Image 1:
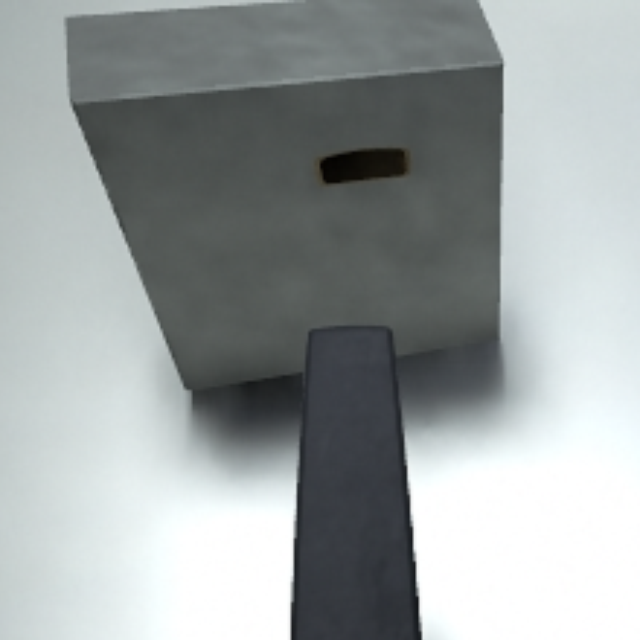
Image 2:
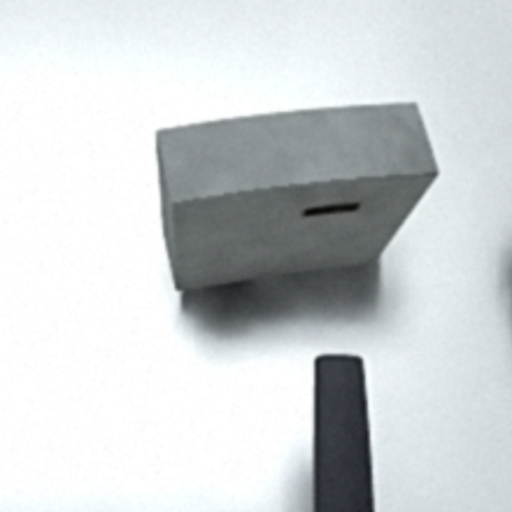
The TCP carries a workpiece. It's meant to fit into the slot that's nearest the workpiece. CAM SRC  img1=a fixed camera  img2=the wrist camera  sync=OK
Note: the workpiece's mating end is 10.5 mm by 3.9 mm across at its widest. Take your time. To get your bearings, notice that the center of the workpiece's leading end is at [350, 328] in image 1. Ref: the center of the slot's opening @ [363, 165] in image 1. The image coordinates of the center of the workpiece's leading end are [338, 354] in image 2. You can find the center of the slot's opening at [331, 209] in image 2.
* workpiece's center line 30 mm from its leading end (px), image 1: [355, 559]
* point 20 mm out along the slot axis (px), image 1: [391, 266]
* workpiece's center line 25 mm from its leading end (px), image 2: [343, 479]
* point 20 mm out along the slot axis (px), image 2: [353, 295]
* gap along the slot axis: 3.28 cm
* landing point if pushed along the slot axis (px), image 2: [301, 206]
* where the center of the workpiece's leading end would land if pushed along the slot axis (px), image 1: [308, 149]

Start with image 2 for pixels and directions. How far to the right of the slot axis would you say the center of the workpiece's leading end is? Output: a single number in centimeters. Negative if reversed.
-0.58

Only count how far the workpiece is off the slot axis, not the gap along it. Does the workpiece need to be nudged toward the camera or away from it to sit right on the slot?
Away from it

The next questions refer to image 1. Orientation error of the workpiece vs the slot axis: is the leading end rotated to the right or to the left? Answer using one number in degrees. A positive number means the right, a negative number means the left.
9

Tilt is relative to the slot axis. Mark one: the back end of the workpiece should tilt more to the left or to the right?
right
